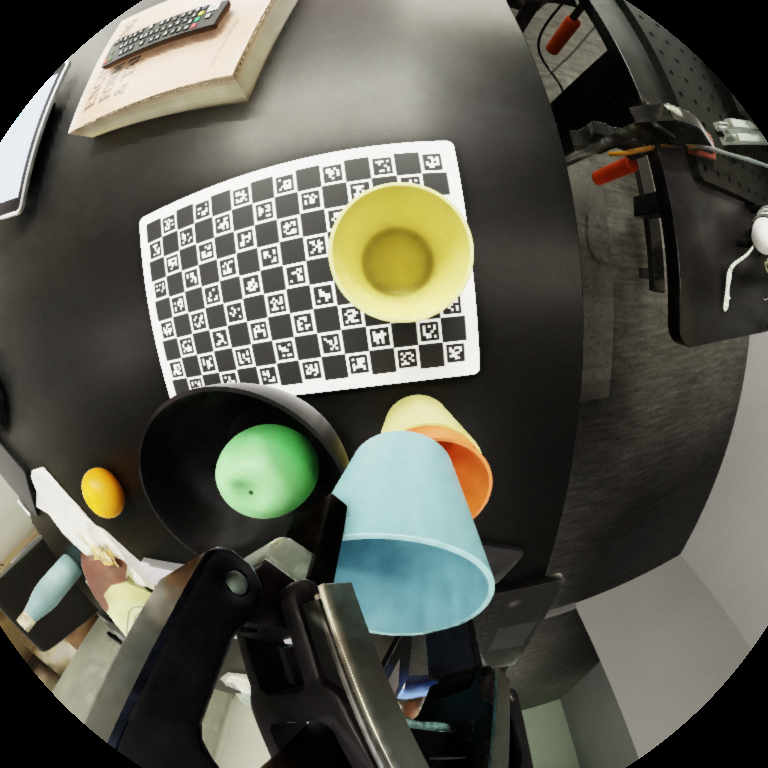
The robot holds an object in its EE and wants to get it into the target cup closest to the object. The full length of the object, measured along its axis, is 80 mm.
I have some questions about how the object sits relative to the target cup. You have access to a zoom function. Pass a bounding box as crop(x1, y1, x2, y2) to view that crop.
crop(250, 360, 580, 690)
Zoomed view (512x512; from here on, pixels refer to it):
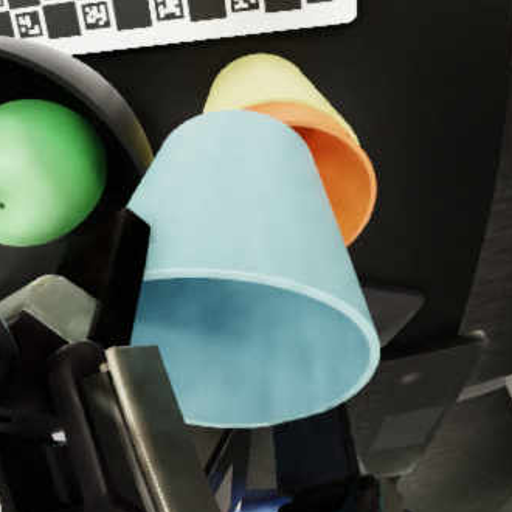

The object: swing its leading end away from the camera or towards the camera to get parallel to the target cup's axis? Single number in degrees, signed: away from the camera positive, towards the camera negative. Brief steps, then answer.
If it were straight, the object would be seen about 34° from end-on
It's seen about 38° from end-on
Its tail end leans 38 - 34 = 4° away from the camera, so its leading end points towards the camera
Final answer: 4

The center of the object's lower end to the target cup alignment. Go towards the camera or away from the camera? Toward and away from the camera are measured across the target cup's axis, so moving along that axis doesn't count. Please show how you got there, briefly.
Leading end at [235, 175], target cup at [281, 206]
Gap along the axis ≈ 5.0 mm
Pushed straight in, it lands at [235, 167]
Its miss has a component of 45.2 px towards the camera
Scale that way ≈ 2.08 px/mm
Offset = 45.2 / 2.08 = 21.7 mm
Final answer: Away

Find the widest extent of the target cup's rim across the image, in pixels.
183 px

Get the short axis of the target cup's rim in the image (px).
141 px

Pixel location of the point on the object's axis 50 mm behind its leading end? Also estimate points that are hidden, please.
[225, 279]

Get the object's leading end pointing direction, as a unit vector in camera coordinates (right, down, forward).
[0.10, -0.37, 0.93]

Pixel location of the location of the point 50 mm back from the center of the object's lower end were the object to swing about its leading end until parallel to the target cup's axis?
[241, 272]
